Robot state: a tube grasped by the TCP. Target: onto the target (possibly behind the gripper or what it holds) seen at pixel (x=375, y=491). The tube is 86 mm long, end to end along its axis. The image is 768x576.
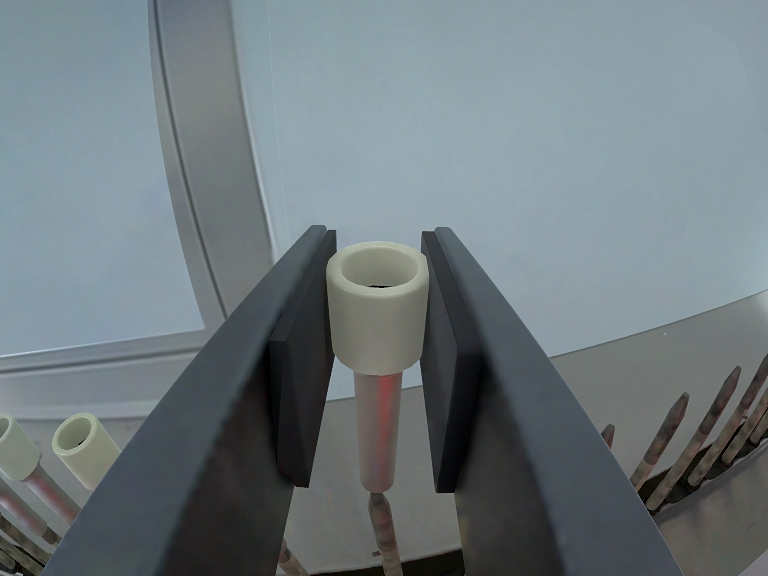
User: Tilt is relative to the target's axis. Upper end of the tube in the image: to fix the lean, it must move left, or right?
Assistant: left
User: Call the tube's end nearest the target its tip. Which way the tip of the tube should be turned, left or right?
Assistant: It should be turned to the right.
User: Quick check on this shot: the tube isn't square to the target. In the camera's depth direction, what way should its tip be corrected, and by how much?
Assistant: Toward the camera, 5°
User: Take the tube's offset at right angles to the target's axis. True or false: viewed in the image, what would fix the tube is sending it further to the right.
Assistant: False
